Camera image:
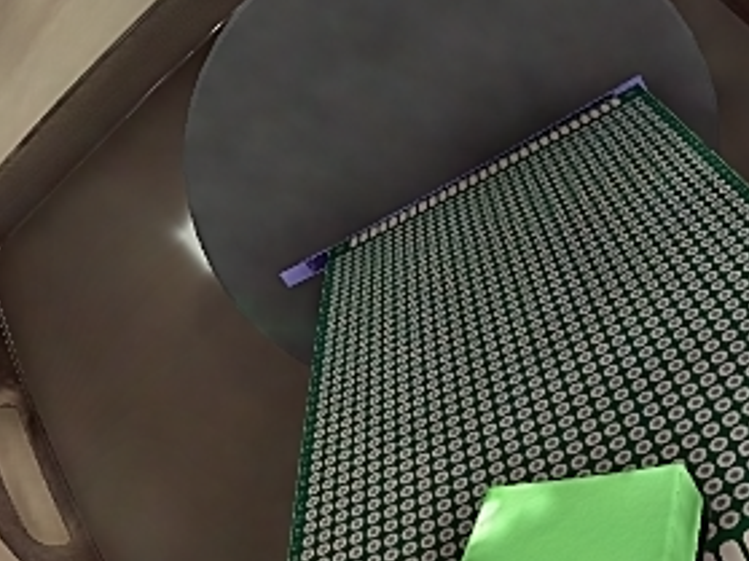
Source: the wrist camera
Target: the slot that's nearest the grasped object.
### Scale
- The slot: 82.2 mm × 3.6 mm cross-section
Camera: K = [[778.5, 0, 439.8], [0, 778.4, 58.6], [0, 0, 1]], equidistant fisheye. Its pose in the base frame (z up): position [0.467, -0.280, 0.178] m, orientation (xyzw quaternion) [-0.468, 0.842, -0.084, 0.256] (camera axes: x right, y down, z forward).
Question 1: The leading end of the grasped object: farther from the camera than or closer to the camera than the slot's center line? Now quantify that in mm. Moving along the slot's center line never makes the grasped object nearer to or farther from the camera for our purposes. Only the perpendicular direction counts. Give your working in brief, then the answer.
Leading end at [483, 171], slot at [458, 187]
Gap along the axis ≈ 1.6 mm
Pushed straight in, it lands at [482, 168]
Its miss has a component of 13.3 px closer to the camera
Scale that way ≈ 4.0 px/mm
Offset = 13.3 / 4.0 = 3.3 mm
Answer: 3.3 mm closer

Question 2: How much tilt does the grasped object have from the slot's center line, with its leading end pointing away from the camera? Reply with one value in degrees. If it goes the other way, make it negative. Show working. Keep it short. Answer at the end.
Leading end at [483, 171]
50 mm back along its center line: [517, 285]
If it were straight, that would be at [514, 288]
The difference has a component of 2.7 px closer to the camera
At about 5.0 px/mm, that's 2.7 / 5.0 = 0.5 mm
Its back end leans asin(0.5 / 50) = 1° that way, so its leading end points farther from the camera
Answer: 1

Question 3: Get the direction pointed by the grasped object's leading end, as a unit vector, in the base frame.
[0.70, 0.01, -0.71]

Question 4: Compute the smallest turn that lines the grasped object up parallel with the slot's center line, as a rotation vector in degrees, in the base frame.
[-1, 0, -1]

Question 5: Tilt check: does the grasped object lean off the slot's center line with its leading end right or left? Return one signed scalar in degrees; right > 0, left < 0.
-1

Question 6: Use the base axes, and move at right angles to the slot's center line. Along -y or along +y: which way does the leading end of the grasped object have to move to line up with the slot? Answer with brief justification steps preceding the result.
Move right ≈ -6.2 mm, along [-0.26, -0.93, -0.26]
Move farther from the camera ≈ 3.3 mm, along [-0.66, 0.36, -0.66]
y: -6.2 × -0.93 + 3.3 × 0.36 = 7.0 mm
Answer: +y

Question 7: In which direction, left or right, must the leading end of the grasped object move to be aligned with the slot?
left

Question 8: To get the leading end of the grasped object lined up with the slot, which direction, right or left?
left
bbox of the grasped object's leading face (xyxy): [329, 82, 640, 253]
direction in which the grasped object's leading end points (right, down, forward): [-0.06, -0.24, 0.97]
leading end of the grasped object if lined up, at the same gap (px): [459, 190]
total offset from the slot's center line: 7.0 mm
